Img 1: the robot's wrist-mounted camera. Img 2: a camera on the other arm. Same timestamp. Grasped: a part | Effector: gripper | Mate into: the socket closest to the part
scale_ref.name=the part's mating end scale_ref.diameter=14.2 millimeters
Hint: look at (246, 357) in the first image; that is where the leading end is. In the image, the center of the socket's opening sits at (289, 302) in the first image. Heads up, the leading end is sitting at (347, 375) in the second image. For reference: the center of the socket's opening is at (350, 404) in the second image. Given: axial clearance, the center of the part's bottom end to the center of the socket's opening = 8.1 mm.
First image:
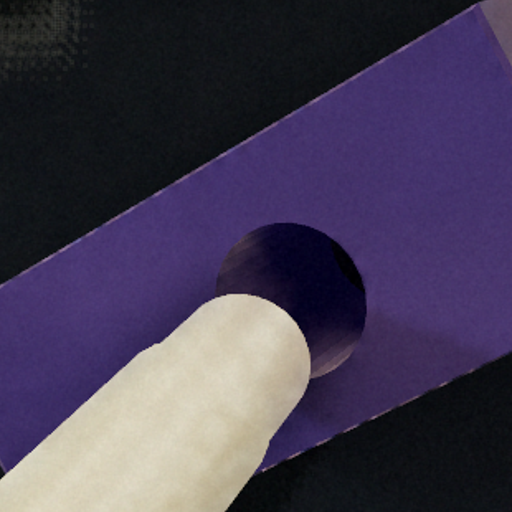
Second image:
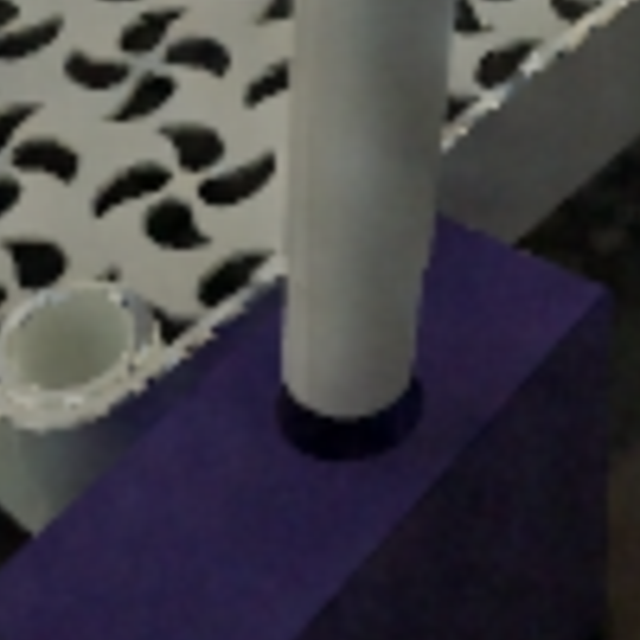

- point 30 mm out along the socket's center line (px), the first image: (163, 382)
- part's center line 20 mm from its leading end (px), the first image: (180, 430)
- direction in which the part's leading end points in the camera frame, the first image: [0.32, -0.36, 0.88]
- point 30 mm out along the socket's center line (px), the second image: (334, 182)
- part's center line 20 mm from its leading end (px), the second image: (358, 226)
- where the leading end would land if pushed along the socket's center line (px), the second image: (351, 431)
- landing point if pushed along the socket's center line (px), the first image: (276, 336)
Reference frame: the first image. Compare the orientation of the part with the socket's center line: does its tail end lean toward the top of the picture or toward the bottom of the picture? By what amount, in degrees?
3° down
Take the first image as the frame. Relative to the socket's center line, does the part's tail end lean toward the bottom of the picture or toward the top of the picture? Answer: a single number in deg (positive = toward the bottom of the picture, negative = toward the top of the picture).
+3
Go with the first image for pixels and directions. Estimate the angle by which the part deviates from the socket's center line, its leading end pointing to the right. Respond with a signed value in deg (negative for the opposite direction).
-5
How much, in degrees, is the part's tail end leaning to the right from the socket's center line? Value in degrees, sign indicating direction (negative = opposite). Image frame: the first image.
+5
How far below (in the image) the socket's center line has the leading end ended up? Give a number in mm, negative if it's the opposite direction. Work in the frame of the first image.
+3.6
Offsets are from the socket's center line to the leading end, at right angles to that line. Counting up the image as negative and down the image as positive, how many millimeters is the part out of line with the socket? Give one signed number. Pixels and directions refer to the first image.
+3.6 mm
